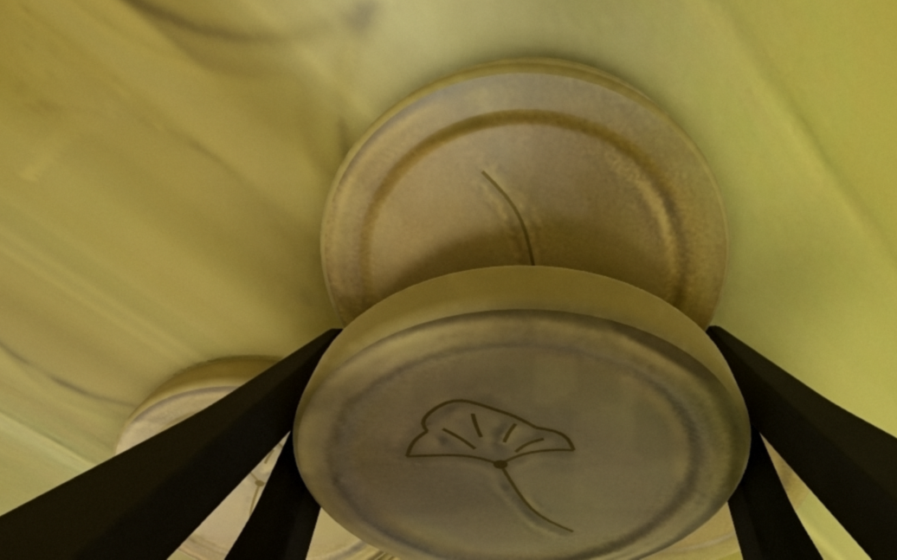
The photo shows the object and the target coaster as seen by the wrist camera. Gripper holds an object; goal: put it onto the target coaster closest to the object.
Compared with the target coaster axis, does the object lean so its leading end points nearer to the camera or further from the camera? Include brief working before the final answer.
If it were straight, the object would be seen about 48° from end-on
It's seen about 54° from end-on
Its back end leans 54 - 48 = 6° further from the camera, so its leading end points nearer to the camera
Final answer: nearer

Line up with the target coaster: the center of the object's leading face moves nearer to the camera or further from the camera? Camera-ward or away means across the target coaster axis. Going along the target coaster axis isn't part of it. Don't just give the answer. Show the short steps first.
Leading end at (525, 428), target coaster at (527, 277)
Gap along the axis ≈ 12.2 mm
Pushed straight on, it lands at (526, 382)
Its miss has a component of 104.5 px further from the camera
Scale that way ≈ 3.98 px/mm
Offset = 104.5 / 3.98 = 26.3 mm
Final answer: nearer
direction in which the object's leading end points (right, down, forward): [-0.01, -0.50, 0.86]
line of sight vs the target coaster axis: 31°
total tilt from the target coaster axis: 6°
